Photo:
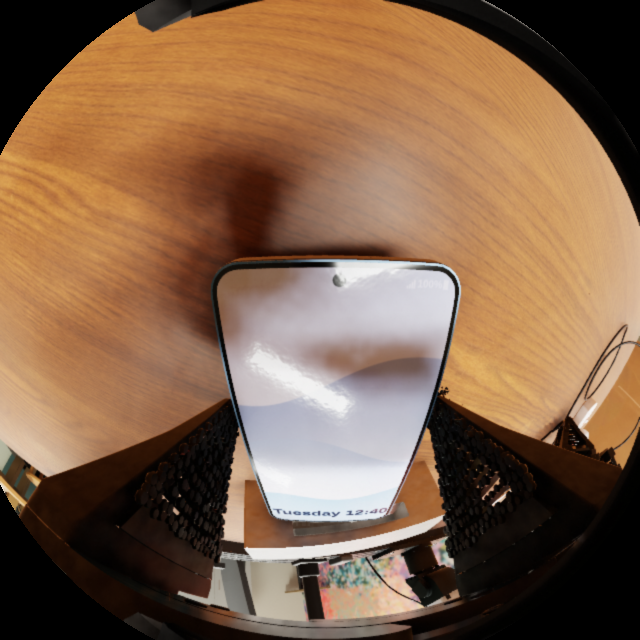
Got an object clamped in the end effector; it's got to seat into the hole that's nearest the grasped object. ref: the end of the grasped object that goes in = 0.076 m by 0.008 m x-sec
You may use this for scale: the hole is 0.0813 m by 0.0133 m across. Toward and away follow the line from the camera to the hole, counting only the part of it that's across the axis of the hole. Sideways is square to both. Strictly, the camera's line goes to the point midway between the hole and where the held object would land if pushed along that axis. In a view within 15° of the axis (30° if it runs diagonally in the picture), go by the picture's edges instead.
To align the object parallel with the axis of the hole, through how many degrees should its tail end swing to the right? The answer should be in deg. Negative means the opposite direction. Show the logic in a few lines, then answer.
Leading end at (329, 516)
50 mm back along its center line: (331, 481)
If it were straight, that would be at (340, 486)
The difference has a component of 10.6 px to the left
At about 1.92 px/mm, that's 10.6 / 1.92 = 5.5 mm
Its tail end leans asin(5.5 / 50) = 6° that way, so its leading end points to the right
Final answer: 6
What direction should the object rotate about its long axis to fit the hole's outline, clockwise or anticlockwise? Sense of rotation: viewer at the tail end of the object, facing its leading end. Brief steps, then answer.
Across its leading end, its midline runs from (278, 514) to (379, 514)
Matched to the hole, that would run from (278, 521) to (377, 507)
So it's rolled about 10° clockwise
Final answer: anticlockwise
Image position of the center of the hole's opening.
(353, 520)
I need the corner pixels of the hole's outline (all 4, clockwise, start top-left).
(291, 518), (403, 501), (409, 516), (293, 536)
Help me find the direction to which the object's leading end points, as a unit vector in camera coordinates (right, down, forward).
[0.00, 0.93, 0.37]
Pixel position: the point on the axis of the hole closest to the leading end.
(354, 518)
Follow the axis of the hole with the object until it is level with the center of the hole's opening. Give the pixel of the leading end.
(328, 518)
